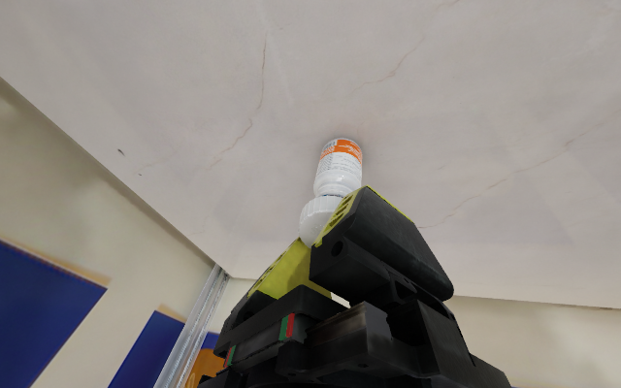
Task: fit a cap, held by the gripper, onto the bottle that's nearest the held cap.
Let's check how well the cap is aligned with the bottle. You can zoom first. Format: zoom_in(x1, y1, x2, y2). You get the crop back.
zoom_in(260, 130, 410, 280)
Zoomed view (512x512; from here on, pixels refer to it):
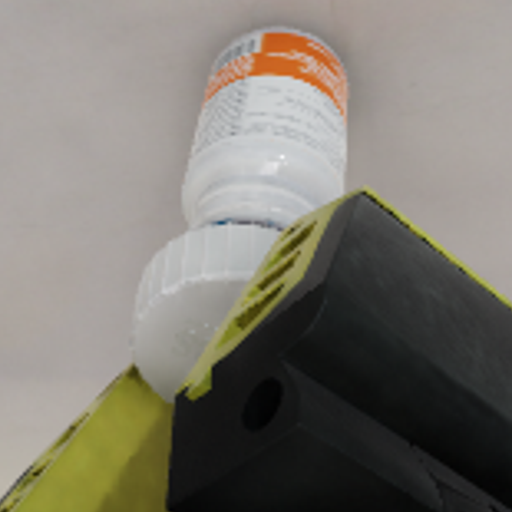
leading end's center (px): (237, 302)
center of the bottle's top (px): (252, 268)
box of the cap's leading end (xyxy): [138, 221, 340, 371]
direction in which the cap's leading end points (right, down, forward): [0.10, -0.59, 0.80]
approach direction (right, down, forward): [0.18, -0.73, 0.66]
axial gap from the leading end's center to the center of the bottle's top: 27 mm
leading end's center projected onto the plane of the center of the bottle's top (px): (251, 209)
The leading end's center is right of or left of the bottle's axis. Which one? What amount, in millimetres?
2 mm left
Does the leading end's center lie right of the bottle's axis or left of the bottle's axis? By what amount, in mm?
2 mm left
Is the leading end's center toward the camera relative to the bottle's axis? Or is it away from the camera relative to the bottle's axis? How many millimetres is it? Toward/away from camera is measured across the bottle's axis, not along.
21 mm toward
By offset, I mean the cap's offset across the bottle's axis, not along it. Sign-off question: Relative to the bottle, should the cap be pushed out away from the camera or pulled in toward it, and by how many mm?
Out away from the camera, 21 mm
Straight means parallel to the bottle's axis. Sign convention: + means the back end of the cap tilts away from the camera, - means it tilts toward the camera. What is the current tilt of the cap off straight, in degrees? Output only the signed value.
-11
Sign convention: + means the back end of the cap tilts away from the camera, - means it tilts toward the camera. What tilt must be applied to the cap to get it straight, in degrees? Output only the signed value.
+11
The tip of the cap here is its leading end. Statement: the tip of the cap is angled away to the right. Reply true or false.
false
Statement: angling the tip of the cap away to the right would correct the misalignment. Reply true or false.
true
